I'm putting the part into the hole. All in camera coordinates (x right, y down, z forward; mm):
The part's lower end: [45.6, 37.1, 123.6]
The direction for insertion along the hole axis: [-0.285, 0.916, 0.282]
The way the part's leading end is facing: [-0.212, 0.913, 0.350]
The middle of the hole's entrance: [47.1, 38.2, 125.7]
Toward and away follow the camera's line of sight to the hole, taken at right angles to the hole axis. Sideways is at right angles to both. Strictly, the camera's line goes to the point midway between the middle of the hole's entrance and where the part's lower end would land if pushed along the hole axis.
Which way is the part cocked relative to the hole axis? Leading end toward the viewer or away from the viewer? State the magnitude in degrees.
5° away
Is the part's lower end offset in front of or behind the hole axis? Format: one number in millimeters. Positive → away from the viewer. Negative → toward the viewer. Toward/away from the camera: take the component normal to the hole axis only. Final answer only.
-2.4
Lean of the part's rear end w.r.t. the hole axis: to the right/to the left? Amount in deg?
2° left
